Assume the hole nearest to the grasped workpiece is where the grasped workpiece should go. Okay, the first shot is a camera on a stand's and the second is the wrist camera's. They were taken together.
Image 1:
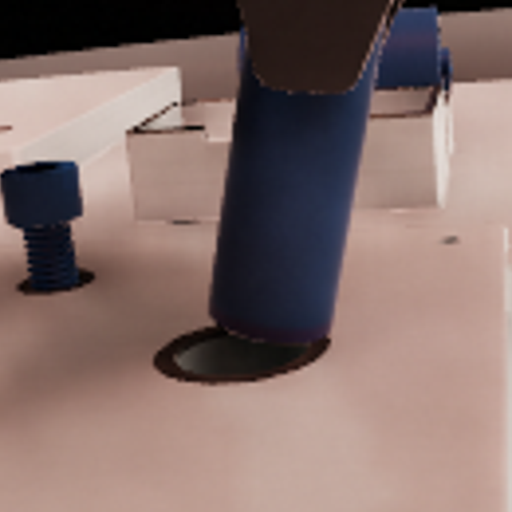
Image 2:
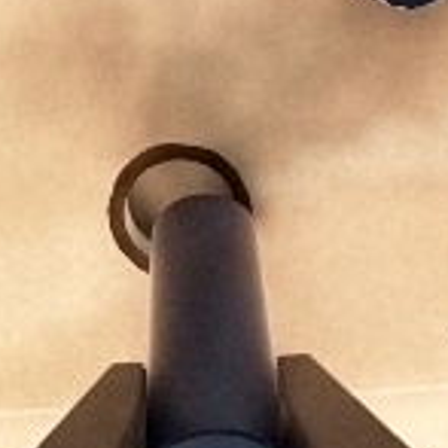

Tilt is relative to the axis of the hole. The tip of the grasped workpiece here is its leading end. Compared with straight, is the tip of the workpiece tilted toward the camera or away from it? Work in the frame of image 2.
The tip is tilted 15° toward the camera.

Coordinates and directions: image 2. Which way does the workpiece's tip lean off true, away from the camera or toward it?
Toward

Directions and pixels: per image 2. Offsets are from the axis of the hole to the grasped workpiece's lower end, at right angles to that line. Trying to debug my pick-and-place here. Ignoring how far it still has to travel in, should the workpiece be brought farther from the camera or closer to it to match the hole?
Closer

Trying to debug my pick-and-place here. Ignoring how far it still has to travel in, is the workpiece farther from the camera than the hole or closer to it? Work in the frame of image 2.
Farther

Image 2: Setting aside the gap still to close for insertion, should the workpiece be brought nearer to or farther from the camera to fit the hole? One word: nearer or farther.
nearer

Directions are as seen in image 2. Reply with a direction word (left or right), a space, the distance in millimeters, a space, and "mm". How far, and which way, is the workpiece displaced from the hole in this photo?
right 3.7 mm

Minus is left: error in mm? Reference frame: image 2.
3.7 mm

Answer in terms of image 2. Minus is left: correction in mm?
-3.7 mm
